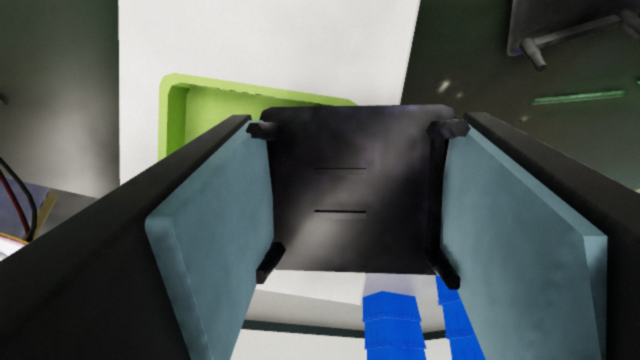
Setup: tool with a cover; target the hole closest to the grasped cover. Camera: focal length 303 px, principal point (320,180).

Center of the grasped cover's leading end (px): (353,190)
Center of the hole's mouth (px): (252,175)
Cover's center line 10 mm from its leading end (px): (353,198)
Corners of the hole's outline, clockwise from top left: (168,80), (352,107), (327,260), (163,235)
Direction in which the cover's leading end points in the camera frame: [0.10, -0.14, 0.99]
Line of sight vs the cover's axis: 10 degrees
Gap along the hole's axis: 10.7 mm
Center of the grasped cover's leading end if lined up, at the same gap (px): (241,184)
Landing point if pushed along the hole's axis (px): (350,180)
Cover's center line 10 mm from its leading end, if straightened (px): (356,202)
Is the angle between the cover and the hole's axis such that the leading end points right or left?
Right
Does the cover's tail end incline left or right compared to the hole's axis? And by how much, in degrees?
Left, 3 degrees
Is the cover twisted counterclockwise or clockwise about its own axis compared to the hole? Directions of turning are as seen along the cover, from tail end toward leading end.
Counterclockwise
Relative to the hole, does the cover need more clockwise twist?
Yes.
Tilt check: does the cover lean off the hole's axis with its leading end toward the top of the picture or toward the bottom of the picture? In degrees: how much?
Down, 5 degrees
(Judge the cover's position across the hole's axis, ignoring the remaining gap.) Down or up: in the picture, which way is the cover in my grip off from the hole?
down
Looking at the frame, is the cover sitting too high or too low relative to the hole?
Too low
